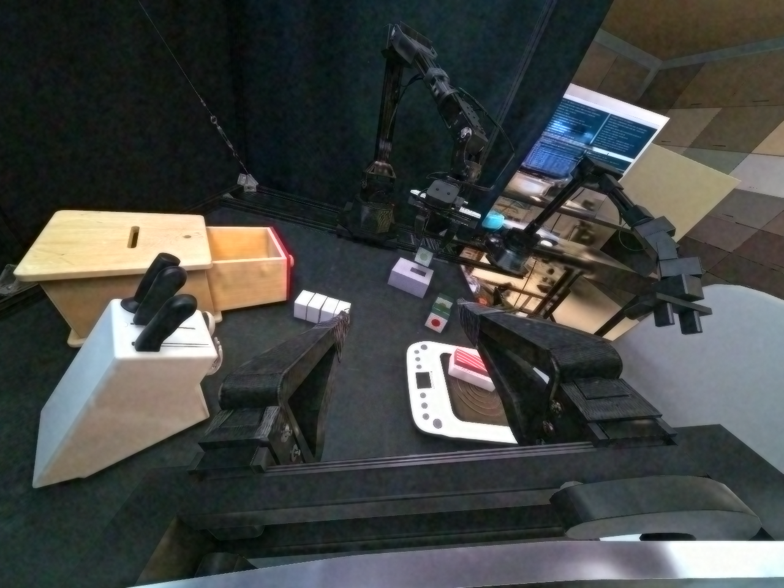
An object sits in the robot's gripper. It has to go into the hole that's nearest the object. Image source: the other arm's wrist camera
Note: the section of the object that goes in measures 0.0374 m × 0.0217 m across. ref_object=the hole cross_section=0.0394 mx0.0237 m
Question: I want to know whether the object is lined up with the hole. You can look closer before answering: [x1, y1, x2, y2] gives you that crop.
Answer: [360, 220, 460, 320]
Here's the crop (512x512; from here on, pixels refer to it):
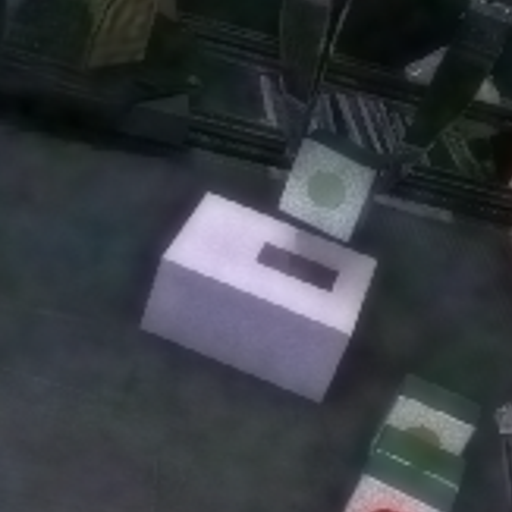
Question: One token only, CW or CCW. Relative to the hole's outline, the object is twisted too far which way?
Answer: CW
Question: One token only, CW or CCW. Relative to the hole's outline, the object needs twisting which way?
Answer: CCW
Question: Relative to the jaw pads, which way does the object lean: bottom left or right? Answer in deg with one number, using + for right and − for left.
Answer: 0
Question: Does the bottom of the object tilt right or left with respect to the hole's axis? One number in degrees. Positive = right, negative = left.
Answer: 0
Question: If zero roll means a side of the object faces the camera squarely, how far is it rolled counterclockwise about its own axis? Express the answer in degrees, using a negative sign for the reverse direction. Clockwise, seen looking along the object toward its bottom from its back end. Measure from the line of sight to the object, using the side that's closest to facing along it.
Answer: -10
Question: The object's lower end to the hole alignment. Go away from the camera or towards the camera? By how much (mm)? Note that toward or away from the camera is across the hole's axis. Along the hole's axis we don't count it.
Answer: Unclear from this view: probably between 8.0 mm towards and 7.0 mm away. I'd look again from closer, or from another side.
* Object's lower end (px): (319, 219)
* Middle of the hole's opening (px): (297, 266)
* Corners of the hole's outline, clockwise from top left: (265, 241), (339, 271), (330, 292), (254, 261)
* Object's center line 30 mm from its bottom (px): (342, 163)
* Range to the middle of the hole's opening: 59.4 cm
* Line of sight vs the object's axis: 66°
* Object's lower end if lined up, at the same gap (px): (318, 215)
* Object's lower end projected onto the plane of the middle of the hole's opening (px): (298, 270)
